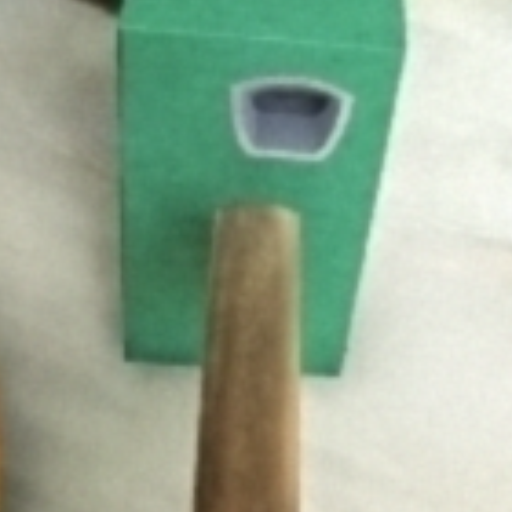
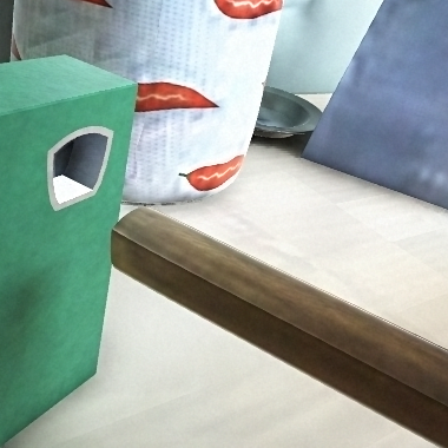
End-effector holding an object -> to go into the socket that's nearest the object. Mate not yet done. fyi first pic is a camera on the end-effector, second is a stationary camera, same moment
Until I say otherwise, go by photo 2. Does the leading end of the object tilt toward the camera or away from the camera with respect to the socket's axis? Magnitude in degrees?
Toward, 1°
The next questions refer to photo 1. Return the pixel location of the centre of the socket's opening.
(289, 118)
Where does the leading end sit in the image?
(256, 225)
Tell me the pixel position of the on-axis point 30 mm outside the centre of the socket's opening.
(283, 241)
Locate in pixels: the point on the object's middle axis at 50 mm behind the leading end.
(245, 473)
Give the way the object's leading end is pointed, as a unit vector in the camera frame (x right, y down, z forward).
[-0.01, -0.82, 0.57]
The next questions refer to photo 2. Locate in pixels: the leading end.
(128, 234)
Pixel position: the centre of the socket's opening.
(79, 166)
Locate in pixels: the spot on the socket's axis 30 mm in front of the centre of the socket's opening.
(181, 216)
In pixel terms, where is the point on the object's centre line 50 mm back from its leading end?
(333, 343)
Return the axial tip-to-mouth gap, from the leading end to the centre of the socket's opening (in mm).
20.0 mm
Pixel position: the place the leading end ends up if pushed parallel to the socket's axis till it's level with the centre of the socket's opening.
(63, 199)
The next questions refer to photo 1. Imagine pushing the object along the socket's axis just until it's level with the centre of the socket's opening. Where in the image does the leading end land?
(261, 146)
